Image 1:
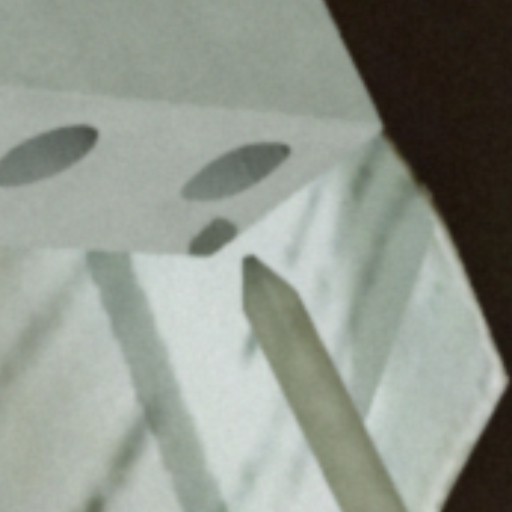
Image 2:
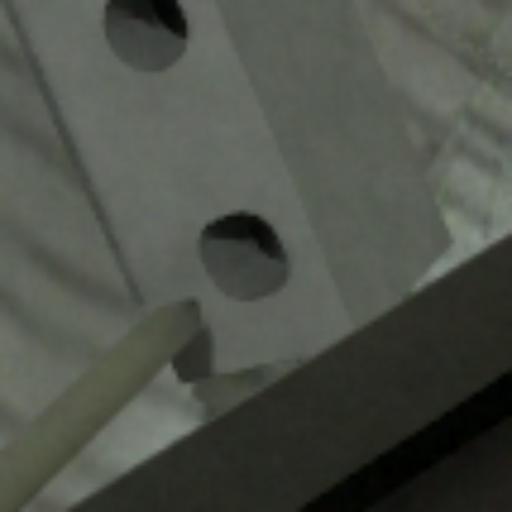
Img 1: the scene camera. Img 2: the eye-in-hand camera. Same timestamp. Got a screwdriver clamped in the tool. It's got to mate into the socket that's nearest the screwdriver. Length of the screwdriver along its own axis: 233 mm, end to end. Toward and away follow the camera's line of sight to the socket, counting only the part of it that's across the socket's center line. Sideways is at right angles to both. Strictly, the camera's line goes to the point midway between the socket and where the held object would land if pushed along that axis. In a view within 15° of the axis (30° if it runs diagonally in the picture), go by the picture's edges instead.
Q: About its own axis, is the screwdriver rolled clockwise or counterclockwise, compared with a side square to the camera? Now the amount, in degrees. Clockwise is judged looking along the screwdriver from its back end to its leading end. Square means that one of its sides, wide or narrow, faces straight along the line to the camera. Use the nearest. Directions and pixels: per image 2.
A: Hard to tell from this view: somewhere between 42.0 deg clockwise and 12.0 deg clockwise. I'd look again from closer, or from another side.
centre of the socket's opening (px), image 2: [243, 257]

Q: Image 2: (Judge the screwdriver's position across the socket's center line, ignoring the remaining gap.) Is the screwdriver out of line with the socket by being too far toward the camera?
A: No
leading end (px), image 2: [195, 302]
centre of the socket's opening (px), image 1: [235, 172]
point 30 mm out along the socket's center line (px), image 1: [360, 440]
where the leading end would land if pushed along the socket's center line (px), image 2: [221, 278]
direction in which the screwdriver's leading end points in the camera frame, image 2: [0.54, -0.38, 0.75]
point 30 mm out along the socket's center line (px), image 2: [128, 361]
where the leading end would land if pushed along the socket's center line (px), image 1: [218, 193]
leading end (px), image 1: [247, 256]

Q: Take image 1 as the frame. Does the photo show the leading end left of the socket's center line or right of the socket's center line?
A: left

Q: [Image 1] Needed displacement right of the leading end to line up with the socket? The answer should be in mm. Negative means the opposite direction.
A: 2
